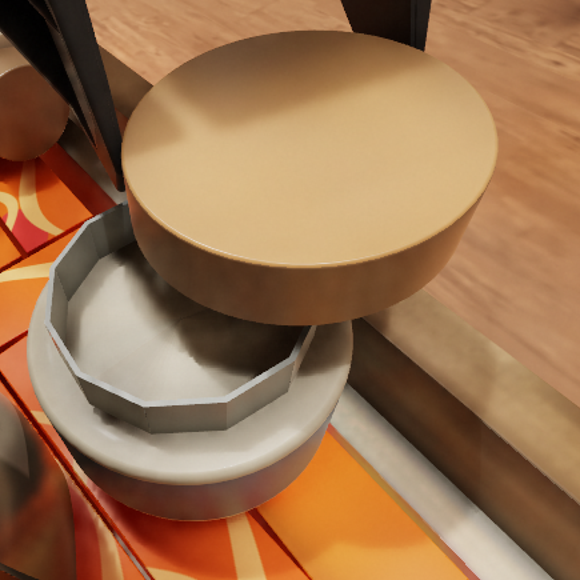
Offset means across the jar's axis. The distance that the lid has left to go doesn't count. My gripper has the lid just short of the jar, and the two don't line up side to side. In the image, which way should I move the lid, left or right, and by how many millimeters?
Left, 26.1 mm
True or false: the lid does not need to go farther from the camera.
True
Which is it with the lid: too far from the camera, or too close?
Too far from the camera, 18.5 mm.
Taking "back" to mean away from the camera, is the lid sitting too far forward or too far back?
too far back
